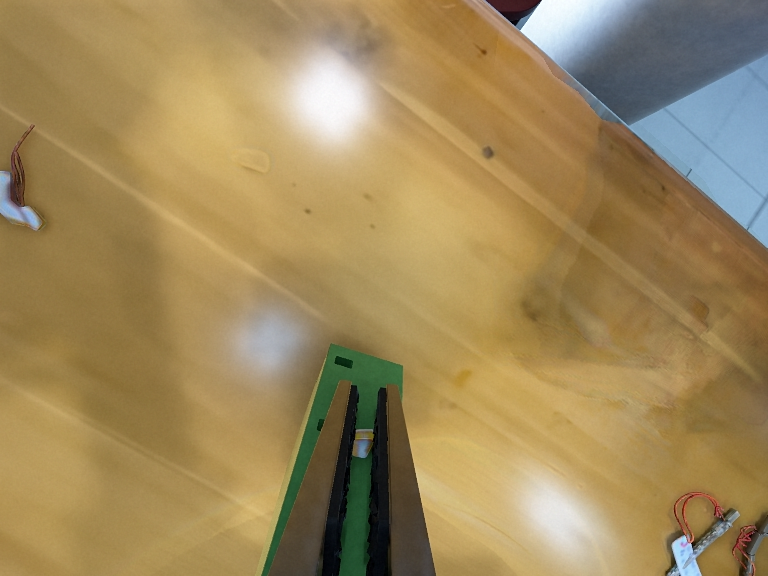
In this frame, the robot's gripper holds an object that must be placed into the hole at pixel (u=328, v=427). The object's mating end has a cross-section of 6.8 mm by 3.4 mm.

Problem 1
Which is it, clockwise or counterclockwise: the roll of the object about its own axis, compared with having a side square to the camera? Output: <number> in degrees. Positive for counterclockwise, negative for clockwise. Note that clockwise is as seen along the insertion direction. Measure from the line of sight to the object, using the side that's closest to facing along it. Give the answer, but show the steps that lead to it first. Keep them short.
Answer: Across its leading end, its midline runs from [352, 453] to [366, 455]
Square to the camera, that would run from [352, 451] to [366, 456]
So it's rolled about 12° counterclockwise
Answer: 12

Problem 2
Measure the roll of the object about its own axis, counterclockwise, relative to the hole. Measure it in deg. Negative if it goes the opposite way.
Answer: 3

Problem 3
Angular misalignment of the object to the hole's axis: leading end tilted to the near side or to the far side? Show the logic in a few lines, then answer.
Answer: If it were straight, the object would be seen about 33° from end-on
It's seen about 26° from end-on
Its rear end leans 33 - 26 = 7° to the near side, so its leading end points to the far side
Answer: far side

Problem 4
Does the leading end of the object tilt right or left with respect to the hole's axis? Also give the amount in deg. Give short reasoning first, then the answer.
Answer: Leading end at [359, 454]
10 mm back along its center line: [363, 440]
If it were straight, that would be at [368, 439]
The difference has a component of 3.6 px left
At about 2.95 px/mm, that's 3.6 / 2.95 = 1.2 mm
Its rear end leans asin(1.2 / 10) = 7° that way, so its leading end points right
Answer: right, 7°

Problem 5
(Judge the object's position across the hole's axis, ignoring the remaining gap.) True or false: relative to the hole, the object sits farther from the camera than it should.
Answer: False

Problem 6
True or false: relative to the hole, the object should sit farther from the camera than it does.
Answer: True

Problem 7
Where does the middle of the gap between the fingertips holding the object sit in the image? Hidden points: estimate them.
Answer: [365, 414]

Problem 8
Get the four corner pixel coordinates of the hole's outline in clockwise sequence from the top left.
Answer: [319, 418], [340, 424], [338, 436], [316, 430]

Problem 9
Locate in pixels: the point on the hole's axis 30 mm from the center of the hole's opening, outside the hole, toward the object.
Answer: [351, 376]

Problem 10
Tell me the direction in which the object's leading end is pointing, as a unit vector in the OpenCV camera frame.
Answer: [-0.19, 0.77, 0.61]

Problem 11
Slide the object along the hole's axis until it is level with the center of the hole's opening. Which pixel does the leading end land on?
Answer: [357, 457]
